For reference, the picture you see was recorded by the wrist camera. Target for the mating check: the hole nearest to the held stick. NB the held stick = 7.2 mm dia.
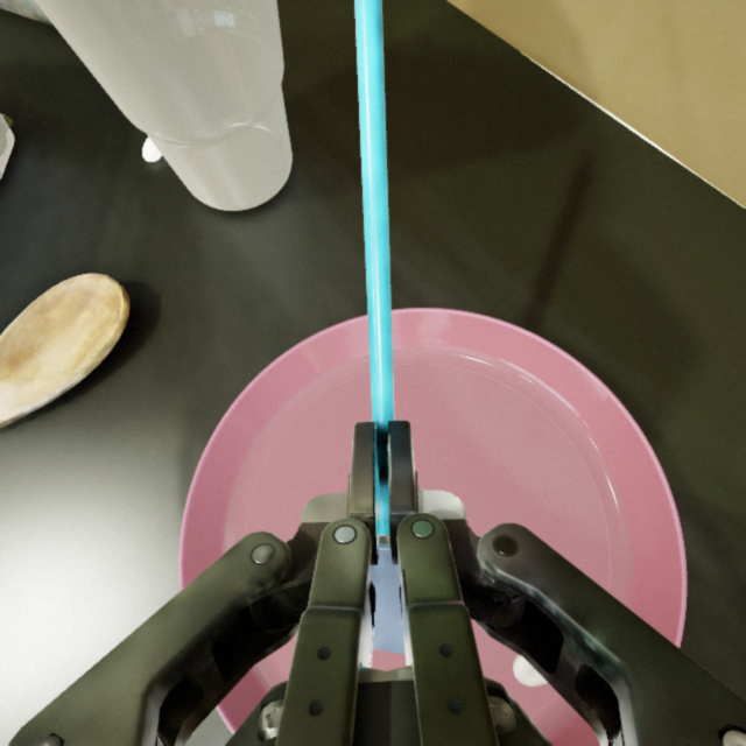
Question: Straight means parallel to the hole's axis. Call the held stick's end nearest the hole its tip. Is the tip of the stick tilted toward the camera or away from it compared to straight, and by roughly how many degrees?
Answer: Away from the camera, 13°
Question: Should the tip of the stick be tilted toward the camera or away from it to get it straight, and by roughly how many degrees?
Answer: Toward the camera, 13°
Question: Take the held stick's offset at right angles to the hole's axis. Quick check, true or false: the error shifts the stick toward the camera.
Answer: False
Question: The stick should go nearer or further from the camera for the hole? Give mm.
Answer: Nearer, 3.0 mm.
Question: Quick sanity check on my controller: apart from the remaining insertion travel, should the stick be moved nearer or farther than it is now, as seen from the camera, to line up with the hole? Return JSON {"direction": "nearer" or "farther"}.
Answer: {"direction": "nearer"}
